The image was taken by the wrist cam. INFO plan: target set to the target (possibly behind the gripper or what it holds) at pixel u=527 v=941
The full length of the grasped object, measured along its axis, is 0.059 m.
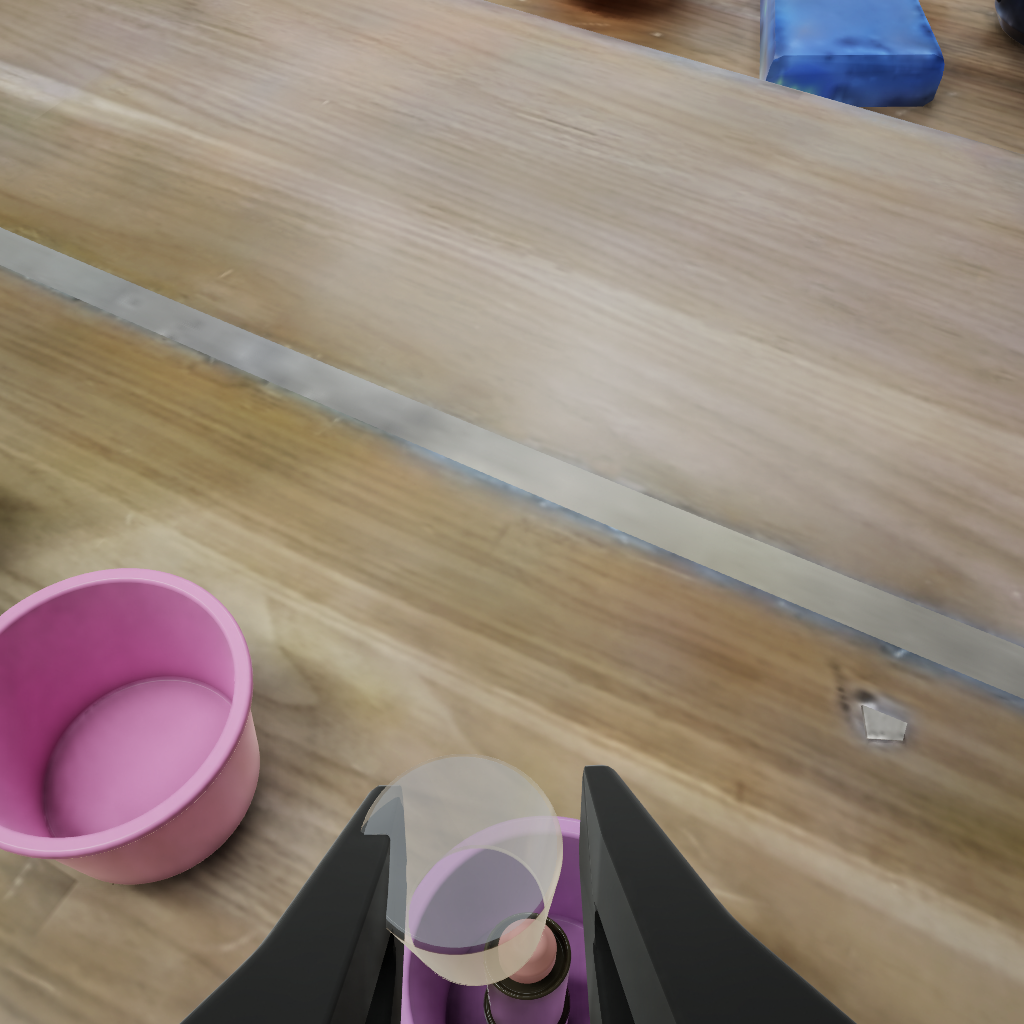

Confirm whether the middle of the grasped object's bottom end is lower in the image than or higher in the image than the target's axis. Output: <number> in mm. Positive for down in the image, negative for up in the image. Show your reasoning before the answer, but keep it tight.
Bottom at [476, 914], target at [527, 941]
Gap along the axis ≈ 32.0 mm
Pushed straight on, it lands at [481, 964]
Its miss has a component of 23.4 px down in the image
Scale that way ≈ 6.1 px/mm
Offset = 23.4 / 6.1 = 3.8 mm
So: 3.8
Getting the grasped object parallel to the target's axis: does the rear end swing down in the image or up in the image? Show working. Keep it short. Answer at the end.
Bottom at [476, 914]
50 mm back along its center line: [470, 860]
If it were straight, that would be at [465, 789]
The difference has a component of 69.7 px down in the image
At about 9.34 px/mm, that's 69.7 / 9.34 = 7.5 mm
Its rear end leans asin(7.5 / 50) = 9° that way, so its bottom points up in the image
So: up
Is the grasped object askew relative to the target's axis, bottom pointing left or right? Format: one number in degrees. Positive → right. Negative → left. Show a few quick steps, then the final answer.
Bottom at [476, 914]
50 mm back along its center line: [470, 860]
If it were straight, that would be at [465, 789]
The difference has a component of 5.9 px right
At about 9.44 px/mm, that's 5.9 / 9.44 = 0.6 mm
Its rear end leans asin(0.6 / 50) = 1° that way, so its bottom points left
So: -1
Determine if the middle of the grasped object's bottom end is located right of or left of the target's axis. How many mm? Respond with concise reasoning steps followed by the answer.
Bottom at [476, 914], target at [527, 941]
Gap along the axis ≈ 32.0 mm
Pushed straight on, it lands at [481, 964]
Its miss has a component of 45.9 px left
Scale that way ≈ 5.72 px/mm
Offset = 45.9 / 5.72 = 8.0 mm
So: left, 8.0 mm
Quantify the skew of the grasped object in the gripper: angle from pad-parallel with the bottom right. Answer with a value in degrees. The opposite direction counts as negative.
0
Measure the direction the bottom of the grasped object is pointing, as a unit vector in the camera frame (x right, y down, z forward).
[-0.02, 0.47, 0.88]
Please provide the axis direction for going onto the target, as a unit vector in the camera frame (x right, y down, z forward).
[0.00, 0.59, 0.80]
